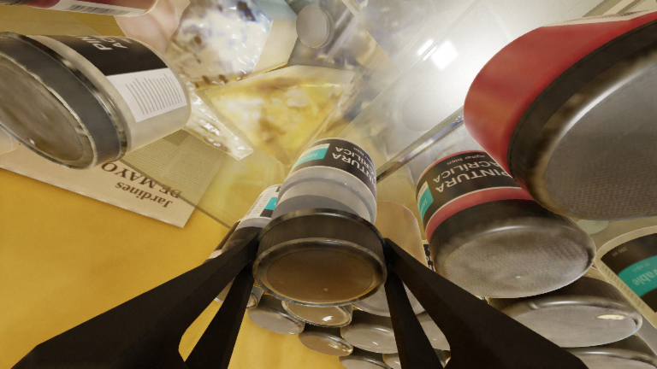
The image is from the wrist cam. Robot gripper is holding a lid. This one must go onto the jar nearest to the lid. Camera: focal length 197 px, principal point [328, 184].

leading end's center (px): [321, 253]
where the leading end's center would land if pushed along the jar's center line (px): [325, 236]
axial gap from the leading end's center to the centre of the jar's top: 1.17 cm
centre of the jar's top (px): [318, 234]

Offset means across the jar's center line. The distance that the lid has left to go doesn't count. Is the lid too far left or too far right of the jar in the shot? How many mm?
Right, 4.3 mm

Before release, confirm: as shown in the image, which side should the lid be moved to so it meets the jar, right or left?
Left

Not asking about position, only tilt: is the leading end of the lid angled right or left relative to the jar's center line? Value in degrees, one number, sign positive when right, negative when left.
-10
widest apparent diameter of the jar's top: 101 px
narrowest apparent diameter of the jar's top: 65 px
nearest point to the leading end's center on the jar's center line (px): [314, 250]
